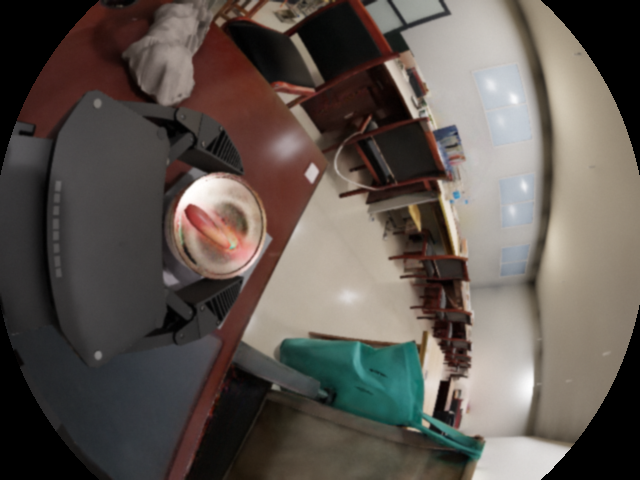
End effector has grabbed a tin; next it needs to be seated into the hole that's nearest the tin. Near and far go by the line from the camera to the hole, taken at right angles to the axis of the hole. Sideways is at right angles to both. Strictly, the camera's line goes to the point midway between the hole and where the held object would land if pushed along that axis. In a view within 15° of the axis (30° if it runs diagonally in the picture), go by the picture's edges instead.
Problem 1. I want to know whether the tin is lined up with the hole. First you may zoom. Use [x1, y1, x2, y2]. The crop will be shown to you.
[110, 130, 310, 330]
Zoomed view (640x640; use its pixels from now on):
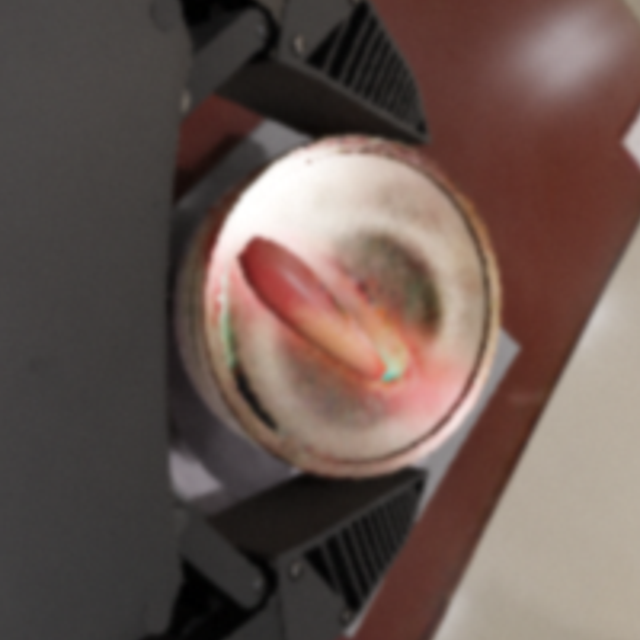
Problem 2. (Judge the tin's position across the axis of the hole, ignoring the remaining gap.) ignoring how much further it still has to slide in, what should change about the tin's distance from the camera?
make it closer
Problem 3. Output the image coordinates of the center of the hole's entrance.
(301, 366)
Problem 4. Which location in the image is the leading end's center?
(312, 306)
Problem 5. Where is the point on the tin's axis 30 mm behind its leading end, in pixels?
(363, 307)
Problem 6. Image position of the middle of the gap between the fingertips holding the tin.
(406, 305)
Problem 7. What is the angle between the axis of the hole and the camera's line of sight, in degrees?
22 degrees
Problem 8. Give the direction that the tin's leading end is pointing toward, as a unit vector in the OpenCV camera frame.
[-0.79, -0.05, 0.62]
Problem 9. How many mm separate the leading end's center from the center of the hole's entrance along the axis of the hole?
8.9 mm
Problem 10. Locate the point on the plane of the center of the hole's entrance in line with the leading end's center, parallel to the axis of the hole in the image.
(300, 312)
